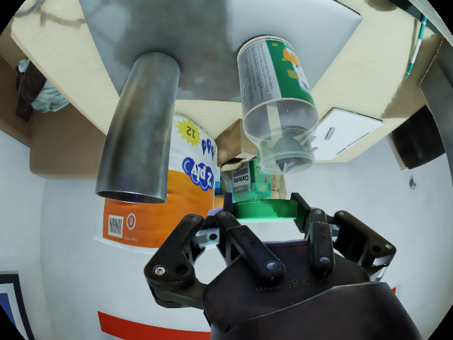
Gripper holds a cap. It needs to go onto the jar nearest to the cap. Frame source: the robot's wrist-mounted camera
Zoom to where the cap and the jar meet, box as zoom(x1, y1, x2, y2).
zoom(160, 80, 360, 280)
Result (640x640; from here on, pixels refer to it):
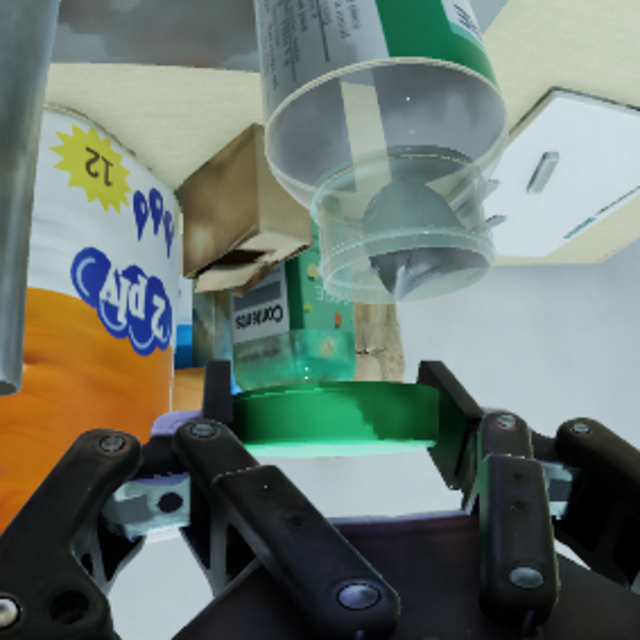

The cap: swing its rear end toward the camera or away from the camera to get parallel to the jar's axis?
away

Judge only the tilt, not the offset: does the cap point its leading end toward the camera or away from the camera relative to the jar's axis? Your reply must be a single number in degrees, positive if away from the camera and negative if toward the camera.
2

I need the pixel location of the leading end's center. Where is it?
(331,400)

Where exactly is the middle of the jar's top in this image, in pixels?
(409,278)

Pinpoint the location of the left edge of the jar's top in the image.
(323,288)

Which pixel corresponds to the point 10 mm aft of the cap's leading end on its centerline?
(332,436)

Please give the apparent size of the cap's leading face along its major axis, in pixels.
214 px

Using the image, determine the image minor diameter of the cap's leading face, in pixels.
32 px

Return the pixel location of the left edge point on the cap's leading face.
(227,404)

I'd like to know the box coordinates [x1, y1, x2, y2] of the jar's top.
[322, 245, 493, 303]

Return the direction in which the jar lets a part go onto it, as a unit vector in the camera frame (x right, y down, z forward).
[-0.02, -0.95, 0.31]

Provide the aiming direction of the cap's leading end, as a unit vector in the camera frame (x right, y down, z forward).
[0.02, -0.94, 0.34]

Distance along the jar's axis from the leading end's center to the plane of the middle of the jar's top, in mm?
34.4 mm

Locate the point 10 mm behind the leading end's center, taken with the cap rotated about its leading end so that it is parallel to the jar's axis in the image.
(333,437)

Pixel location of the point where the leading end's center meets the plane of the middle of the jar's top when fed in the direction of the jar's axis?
(323,282)

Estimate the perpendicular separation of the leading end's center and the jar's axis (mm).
25.8 mm
